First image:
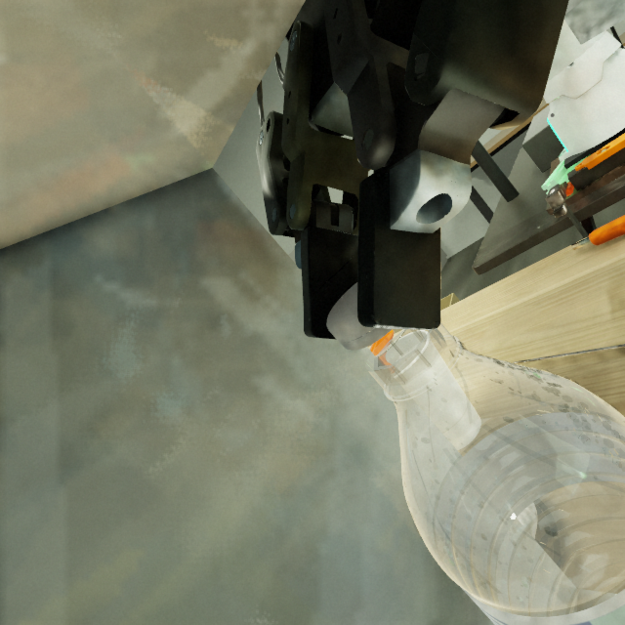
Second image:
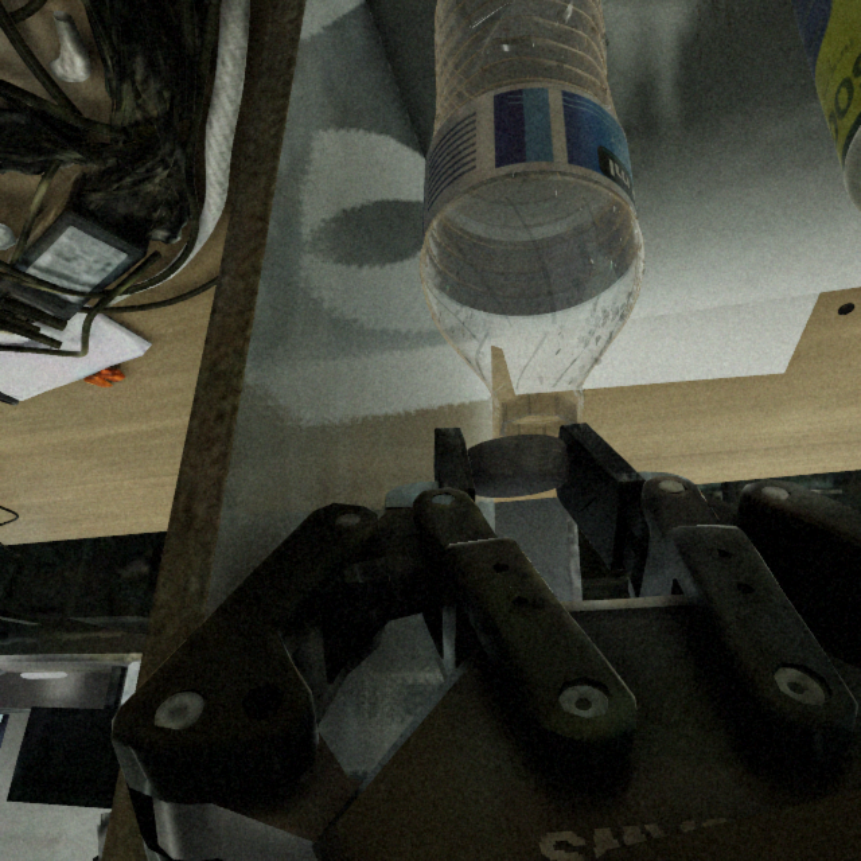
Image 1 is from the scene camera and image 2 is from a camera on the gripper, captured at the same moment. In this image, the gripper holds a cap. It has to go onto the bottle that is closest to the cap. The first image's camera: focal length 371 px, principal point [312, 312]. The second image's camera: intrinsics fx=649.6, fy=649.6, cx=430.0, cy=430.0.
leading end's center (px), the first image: [377, 318]
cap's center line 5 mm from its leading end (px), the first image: [366, 306]
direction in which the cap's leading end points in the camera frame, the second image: [-0.08, -0.94, 0.33]
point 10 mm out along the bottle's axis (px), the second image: [539, 464]

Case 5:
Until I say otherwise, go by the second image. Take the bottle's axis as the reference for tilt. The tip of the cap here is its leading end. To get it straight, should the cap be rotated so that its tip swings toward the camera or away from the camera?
Away from the camera

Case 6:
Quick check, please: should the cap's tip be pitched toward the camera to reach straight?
No
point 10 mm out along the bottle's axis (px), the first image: [378, 317]
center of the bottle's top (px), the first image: [401, 344]

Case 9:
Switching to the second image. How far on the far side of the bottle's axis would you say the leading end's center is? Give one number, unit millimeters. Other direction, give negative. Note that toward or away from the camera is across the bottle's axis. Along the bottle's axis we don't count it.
-6
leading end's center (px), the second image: [513, 450]
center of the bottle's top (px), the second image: [537, 430]
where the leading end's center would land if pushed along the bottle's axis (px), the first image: [394, 338]

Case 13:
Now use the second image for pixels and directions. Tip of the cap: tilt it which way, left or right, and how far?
5.1° to the right

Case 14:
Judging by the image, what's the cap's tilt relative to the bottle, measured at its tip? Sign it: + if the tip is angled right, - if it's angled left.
-5.1°
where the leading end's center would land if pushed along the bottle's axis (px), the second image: [512, 422]

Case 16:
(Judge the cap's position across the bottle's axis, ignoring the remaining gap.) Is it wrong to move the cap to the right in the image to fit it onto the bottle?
No

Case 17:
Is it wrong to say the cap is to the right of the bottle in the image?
Yes

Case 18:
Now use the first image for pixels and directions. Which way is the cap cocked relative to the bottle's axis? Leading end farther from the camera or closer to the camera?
farther

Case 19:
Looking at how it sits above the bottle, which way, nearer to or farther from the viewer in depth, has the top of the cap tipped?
Toward the viewer
